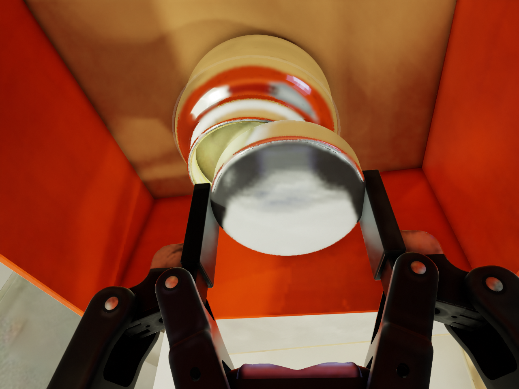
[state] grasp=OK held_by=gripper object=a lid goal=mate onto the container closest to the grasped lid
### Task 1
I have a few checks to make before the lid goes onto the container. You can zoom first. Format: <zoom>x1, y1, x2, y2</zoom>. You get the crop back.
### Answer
<zoom>160, 0, 460, 300</zoom>
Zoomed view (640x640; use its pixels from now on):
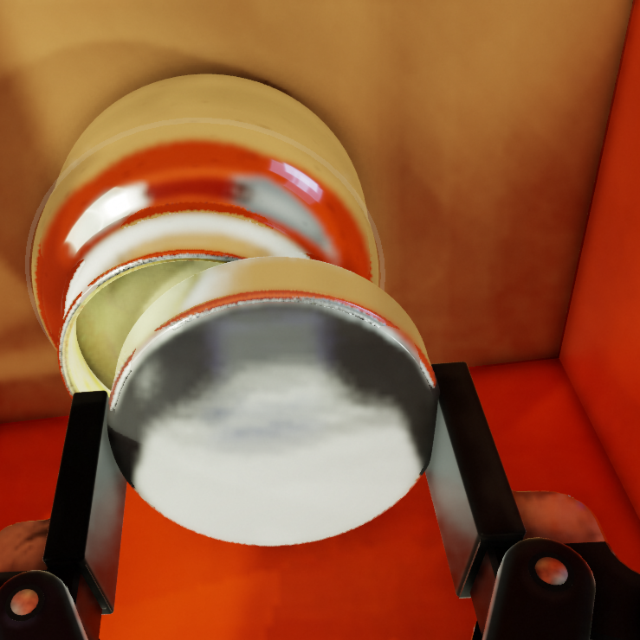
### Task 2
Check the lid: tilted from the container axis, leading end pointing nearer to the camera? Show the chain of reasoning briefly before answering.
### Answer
Leading end at (269, 398)
10 mm back along its center line: (271, 429)
If it were straight, that would be at (270, 433)
The difference has a component of 3.9 px nearer to the camera
At about 3.53 px/mm, that's 3.9 / 3.53 = 1.1 mm
Its rear end leans asin(1.1 / 10) = 6° that way, so its leading end points further from the camera
So: no
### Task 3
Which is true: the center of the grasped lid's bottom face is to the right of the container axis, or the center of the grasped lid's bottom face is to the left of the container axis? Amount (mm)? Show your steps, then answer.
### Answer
Leading end at (269, 398), container at (197, 374)
Gap along the axis ≈ 4.3 mm
Pushed straight on, it lands at (269, 384)
Its miss has a component of 72.3 px to the right
Scale that way ≈ 4.77 px/mm
Offset = 72.3 / 4.77 = 15.2 mm
So: 15.2 mm right
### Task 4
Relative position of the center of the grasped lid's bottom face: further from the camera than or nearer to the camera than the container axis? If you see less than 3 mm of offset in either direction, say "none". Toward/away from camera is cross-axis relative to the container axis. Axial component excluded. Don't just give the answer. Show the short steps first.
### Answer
Leading end at (269, 398), container at (197, 374)
Gap along the axis ≈ 4.3 mm
Pushed straight on, it lands at (269, 384)
Its miss has a component of 7.2 px further from the camera
Scale that way ≈ 3.53 px/mm
Offset = 7.2 / 3.53 = 2.0 mm
So: none
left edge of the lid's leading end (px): (115, 394)
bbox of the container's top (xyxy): [55, 251, 339, 465]
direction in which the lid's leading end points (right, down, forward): [0.04, -0.63, 0.78]
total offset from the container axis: 15.3 mm
